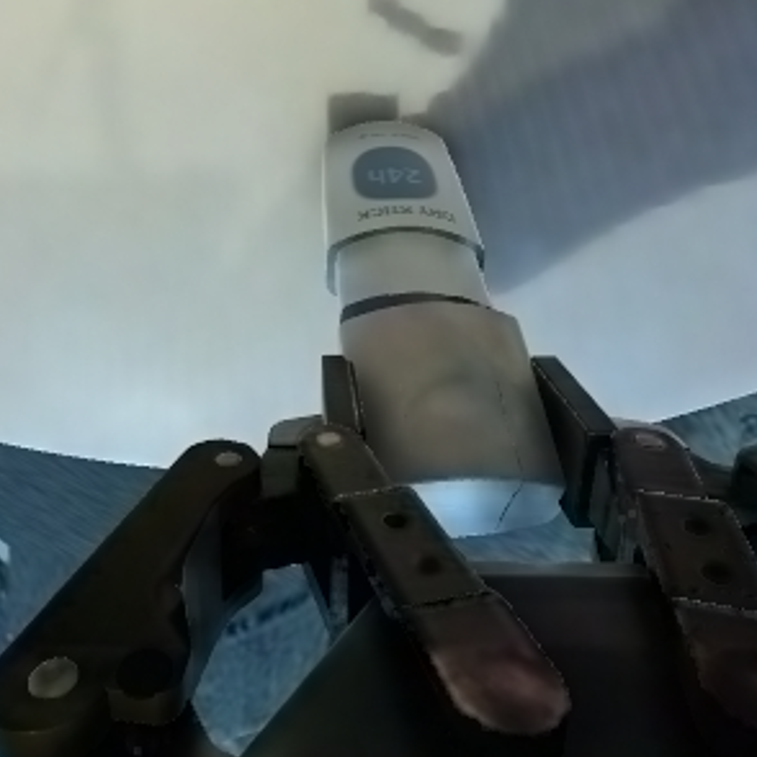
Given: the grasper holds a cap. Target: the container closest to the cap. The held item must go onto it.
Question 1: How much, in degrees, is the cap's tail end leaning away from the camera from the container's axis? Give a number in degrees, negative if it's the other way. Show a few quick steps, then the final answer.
Leading end at (424, 340)
30 mm back along its center line: (443, 445)
If it were straight, that would be at (442, 430)
The difference has a component of 17.2 px further from the camera
At about 2.98 px/mm, that's 17.2 / 2.98 = 5.8 mm
Its tail end leans asin(5.8 / 30) = 11° that way, so its leading end points nearer to the camera
Final answer: 11
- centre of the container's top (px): (415, 331)
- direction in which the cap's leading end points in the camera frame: [0.01, -0.75, 0.66]
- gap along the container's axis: 4.1 mm
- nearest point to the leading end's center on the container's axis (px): (417, 341)
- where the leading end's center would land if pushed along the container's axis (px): (422, 330)
